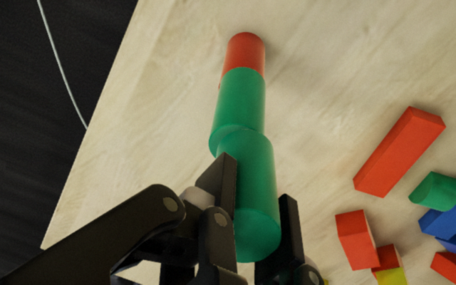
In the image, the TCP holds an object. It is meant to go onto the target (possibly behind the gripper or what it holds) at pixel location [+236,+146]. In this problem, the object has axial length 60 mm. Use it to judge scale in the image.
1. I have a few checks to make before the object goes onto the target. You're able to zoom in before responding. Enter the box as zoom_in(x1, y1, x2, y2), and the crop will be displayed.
zoom_in(140, 65, 360, 285)
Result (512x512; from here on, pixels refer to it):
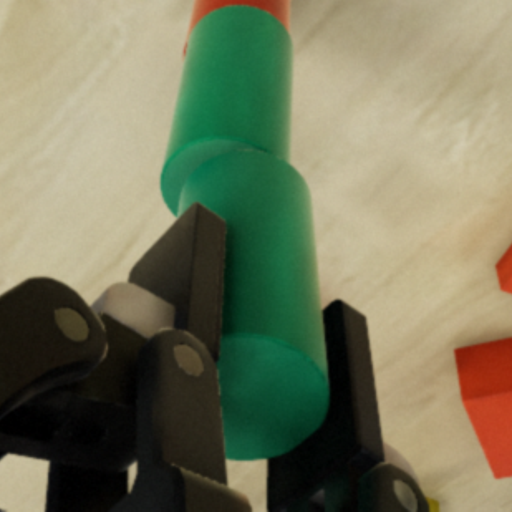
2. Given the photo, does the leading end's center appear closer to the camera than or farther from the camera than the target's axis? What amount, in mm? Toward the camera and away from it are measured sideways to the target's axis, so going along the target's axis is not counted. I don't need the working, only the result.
Farther, 0.7 mm
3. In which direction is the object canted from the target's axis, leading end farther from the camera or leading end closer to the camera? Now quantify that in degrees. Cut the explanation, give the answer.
Farther, 8°
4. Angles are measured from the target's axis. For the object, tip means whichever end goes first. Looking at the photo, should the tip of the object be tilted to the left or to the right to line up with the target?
To the right.
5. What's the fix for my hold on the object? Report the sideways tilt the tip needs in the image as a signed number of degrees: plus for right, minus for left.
2°
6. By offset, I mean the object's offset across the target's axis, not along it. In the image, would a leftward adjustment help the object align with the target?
Yes
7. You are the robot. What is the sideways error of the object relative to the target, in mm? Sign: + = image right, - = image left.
+5.1 mm
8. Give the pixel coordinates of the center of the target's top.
(224, 190)
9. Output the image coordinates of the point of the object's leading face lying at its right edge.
(311, 211)
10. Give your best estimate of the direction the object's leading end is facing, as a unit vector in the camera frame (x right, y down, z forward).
[0.05, -0.53, 0.85]
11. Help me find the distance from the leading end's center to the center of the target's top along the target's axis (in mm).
3.9 mm
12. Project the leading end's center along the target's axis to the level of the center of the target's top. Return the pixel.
(246, 194)
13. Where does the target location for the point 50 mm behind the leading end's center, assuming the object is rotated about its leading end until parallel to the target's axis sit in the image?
(230, 387)
